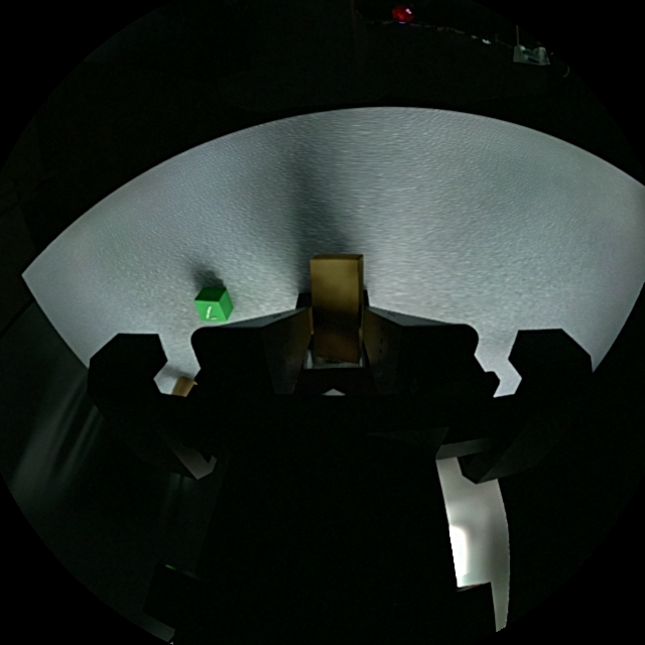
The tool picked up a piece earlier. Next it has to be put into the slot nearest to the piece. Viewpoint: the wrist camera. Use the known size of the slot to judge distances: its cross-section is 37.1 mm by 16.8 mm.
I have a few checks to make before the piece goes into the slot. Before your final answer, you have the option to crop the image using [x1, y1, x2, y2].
[230, 220, 410, 400]
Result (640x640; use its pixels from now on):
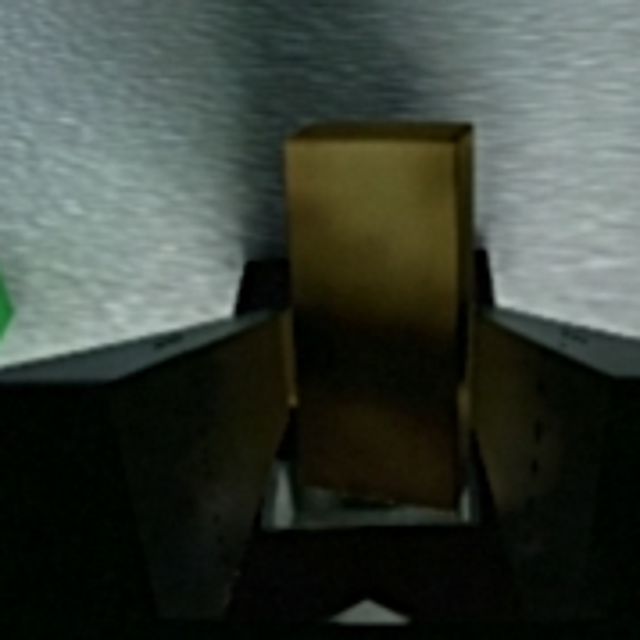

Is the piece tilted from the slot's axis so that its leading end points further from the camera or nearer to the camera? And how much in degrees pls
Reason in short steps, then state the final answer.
If it were straight, the piece would be seen about 41° from end-on
It's seen about 53° from end-on
Its rear end leans 53 - 41 = 12° further from the camera, so its leading end points nearer to the camera
So: 12 degrees nearer

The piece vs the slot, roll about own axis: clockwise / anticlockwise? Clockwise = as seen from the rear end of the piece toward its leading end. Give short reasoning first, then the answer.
Across its leading end, its midline runs from (309, 471) to (463, 499)
Matched to the slot, that would run from (302, 487) to (466, 483)
So it's rolled about 19° clockwise
So: clockwise

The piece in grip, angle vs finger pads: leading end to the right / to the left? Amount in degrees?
2 degrees right

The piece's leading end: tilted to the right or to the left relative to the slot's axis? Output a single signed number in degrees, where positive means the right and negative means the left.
-2

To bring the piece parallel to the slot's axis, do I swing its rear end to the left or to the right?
left

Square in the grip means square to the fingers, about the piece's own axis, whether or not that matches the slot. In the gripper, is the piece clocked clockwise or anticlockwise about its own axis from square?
clockwise

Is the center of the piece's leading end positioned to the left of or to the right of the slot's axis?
right

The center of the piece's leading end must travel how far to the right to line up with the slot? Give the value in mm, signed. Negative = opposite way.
-2.5

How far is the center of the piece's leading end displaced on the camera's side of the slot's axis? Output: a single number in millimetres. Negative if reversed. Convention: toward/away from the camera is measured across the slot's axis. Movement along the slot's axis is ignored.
2.8

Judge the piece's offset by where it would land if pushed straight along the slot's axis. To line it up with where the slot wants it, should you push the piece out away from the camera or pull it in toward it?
Push out

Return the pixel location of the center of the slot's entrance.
(371, 492)

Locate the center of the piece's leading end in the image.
(383, 485)

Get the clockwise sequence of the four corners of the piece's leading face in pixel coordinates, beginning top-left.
(320, 456), (471, 482), (454, 517), (297, 488)

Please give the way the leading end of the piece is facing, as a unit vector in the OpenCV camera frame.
[0.08, 0.87, 0.48]

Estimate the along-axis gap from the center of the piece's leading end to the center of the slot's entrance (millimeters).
4.7

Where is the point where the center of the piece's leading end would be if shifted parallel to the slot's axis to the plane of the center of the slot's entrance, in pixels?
(385, 501)

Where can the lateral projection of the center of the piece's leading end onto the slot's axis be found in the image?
(369, 475)
